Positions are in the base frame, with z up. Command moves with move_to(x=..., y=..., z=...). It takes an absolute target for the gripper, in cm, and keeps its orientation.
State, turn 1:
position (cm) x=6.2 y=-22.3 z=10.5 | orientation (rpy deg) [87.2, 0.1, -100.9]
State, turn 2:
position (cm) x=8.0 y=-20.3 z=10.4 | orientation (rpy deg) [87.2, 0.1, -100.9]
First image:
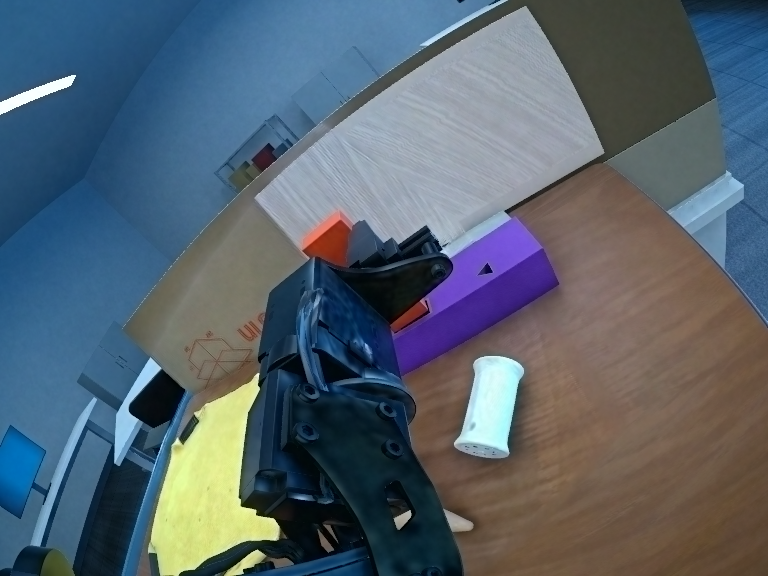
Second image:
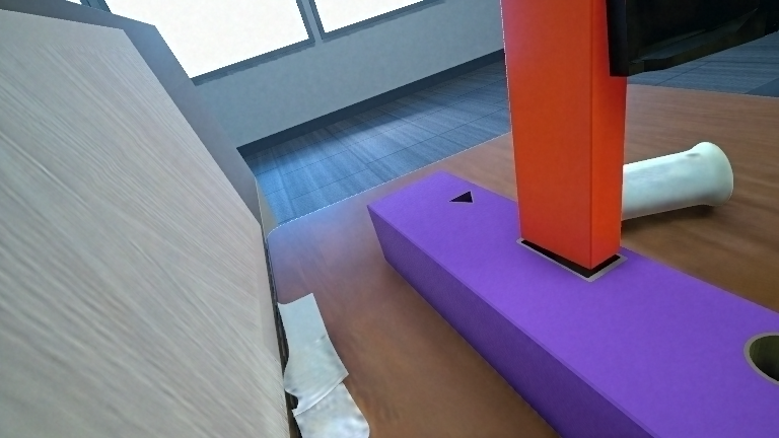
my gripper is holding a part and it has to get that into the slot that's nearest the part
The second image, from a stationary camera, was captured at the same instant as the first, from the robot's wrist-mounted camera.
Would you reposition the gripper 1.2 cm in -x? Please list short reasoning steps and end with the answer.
Now at x=8.0 y=-20.3 z=10.4
Move by x=-1.2 y=0.0 z=0.0
x: 8.0 - 1.2 = 6.8
y: -20.3 + 0.0 = -20.3
z: 10.4 + 0.0 = 10.4
Final answer: move_to(x=6.8, y=-20.3, z=10.4)

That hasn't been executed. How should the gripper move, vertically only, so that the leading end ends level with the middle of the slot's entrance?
move_to(x=8.0, y=-20.3, z=10.2)

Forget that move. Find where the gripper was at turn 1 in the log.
x=6.2 y=-22.3 z=10.5

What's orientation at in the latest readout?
[87.2, 0.1, -100.9]
